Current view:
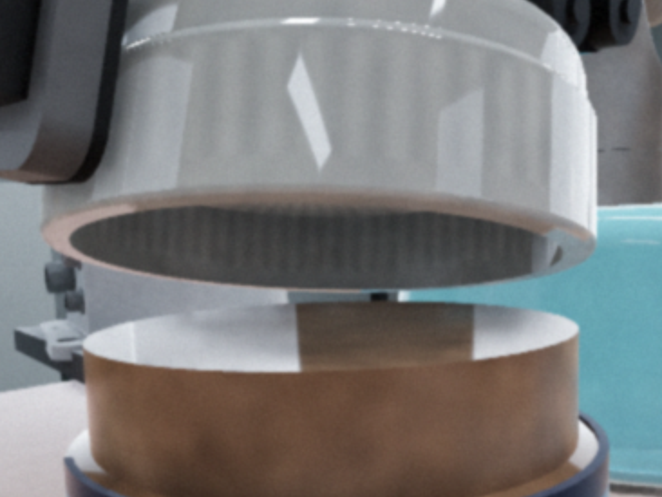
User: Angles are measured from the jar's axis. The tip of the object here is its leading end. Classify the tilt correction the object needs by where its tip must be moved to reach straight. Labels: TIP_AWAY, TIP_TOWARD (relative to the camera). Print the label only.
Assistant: TIP_AWAY

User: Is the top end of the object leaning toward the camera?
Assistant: No

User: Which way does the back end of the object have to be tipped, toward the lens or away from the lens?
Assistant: Toward the lens

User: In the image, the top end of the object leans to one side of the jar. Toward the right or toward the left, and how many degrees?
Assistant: Toward the right, 4°

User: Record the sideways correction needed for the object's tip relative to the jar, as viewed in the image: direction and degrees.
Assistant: Right, 4°

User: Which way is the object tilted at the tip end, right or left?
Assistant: Left

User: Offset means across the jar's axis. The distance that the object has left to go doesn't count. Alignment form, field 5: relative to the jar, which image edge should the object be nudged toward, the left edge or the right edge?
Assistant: Right edge

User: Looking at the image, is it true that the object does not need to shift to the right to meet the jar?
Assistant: No
